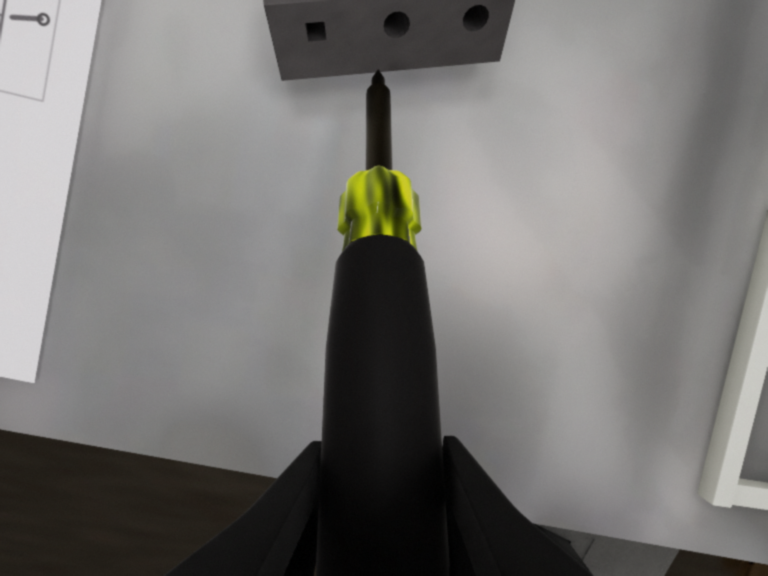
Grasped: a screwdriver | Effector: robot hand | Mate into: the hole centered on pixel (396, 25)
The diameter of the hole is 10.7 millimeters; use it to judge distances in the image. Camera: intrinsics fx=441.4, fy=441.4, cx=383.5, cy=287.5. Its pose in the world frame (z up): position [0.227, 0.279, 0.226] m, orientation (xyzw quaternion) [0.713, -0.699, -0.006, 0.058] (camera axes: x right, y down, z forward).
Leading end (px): (378, 68)
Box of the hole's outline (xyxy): [383, 11, 410, 37]
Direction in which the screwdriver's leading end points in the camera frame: [-0.01, -0.87, 0.49]
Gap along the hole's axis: 16.1 mm
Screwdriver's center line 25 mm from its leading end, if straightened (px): (386, 113)
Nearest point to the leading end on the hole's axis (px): (402, 50)
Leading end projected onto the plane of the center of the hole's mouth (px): (373, 43)
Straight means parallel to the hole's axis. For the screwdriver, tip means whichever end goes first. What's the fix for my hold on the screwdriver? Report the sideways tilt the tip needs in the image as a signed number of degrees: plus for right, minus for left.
-6°
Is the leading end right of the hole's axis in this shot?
No
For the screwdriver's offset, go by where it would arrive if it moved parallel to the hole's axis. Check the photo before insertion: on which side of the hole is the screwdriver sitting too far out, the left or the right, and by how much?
The left, 10.7 mm
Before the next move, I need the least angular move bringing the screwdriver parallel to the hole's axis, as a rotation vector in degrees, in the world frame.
[4, -1, 6]
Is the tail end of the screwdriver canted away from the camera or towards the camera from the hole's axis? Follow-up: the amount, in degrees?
3 degrees towards
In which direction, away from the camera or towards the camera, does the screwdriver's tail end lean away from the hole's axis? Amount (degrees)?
3 degrees towards
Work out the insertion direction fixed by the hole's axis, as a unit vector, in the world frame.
[0.83, 0.11, -0.54]
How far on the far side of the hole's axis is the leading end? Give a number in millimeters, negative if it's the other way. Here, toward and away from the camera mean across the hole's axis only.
4.7
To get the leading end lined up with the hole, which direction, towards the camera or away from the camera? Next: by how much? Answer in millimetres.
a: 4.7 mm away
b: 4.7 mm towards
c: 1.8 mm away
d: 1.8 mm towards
b
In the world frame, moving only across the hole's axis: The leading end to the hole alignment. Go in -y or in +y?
-y
